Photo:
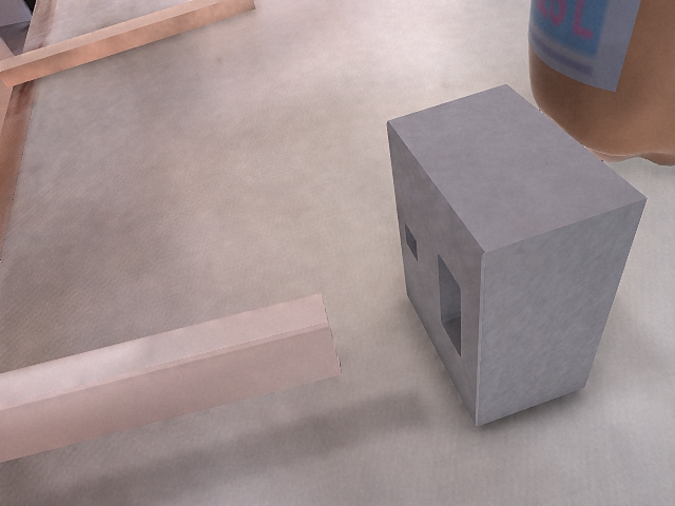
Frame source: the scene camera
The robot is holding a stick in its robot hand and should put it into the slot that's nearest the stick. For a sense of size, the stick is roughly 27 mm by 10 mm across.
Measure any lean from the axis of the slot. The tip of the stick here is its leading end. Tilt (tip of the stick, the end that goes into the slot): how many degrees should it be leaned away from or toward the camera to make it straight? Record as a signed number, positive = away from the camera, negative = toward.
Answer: 2°

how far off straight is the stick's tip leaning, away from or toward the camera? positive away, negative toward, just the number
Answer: -2°

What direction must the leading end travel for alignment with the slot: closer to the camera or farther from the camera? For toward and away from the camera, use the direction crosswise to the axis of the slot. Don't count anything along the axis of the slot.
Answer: farther

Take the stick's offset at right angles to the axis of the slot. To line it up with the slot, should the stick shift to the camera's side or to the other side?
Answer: the other side

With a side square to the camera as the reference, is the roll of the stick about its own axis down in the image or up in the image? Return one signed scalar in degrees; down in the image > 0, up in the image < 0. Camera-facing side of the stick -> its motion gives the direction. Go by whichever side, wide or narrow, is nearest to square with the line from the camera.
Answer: -30

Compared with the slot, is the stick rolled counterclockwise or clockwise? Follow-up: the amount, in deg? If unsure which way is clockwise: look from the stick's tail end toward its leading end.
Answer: clockwise, 7 degrees

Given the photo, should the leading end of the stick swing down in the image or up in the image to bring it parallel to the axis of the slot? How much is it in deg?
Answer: up, 5 degrees

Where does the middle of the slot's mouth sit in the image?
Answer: [449, 307]

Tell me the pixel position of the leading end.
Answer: [332, 335]

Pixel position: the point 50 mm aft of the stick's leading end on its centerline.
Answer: [141, 384]

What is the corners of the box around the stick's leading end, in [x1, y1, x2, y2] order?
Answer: [320, 291, 342, 375]

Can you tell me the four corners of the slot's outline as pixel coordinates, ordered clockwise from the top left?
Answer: [437, 251], [460, 288], [460, 358], [441, 322]

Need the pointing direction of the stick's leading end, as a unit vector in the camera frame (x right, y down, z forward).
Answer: [0.97, -0.24, 0.03]

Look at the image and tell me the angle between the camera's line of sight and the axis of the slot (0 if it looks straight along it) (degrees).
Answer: 76 degrees

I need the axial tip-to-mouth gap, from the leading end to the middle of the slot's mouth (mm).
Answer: 32.5 mm

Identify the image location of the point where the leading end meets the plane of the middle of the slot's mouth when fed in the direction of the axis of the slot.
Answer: [449, 295]

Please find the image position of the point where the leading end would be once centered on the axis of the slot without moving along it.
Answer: [335, 346]

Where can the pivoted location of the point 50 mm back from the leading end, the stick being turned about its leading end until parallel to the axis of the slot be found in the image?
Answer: [142, 400]

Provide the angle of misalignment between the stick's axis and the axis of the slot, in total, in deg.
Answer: 5 degrees
